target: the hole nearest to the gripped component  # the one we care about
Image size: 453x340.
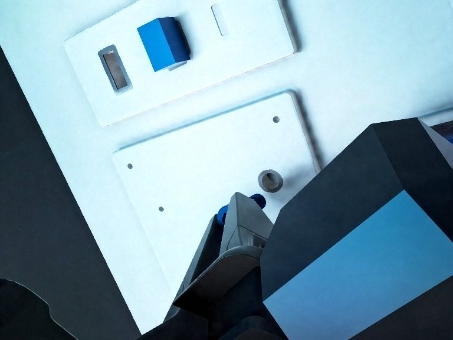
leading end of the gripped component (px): [258, 201]
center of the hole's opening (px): [270, 181]
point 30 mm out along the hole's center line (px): [253, 206]
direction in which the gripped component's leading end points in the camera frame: [0.52, -0.21, 0.83]
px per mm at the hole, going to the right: 2.0
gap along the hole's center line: 10.6 mm
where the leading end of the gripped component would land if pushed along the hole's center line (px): [264, 192]
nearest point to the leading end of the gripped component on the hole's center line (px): [264, 189]
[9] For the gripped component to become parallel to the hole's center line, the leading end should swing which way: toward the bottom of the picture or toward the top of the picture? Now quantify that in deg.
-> Can't tell exactly from this view: somewhere between 13.0° up and 19.0° down. A closer look or another angle would help.
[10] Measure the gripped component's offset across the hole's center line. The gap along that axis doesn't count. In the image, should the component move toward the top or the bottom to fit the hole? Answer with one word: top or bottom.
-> top
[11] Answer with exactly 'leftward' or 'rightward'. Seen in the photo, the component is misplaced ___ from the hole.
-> leftward
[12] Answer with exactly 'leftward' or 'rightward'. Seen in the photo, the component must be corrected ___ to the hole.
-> rightward
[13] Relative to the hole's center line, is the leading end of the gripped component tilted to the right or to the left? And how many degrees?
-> Unclear from this view: probably between 2.0° right and 34.0° right. I'd look again from closer, or from another side.
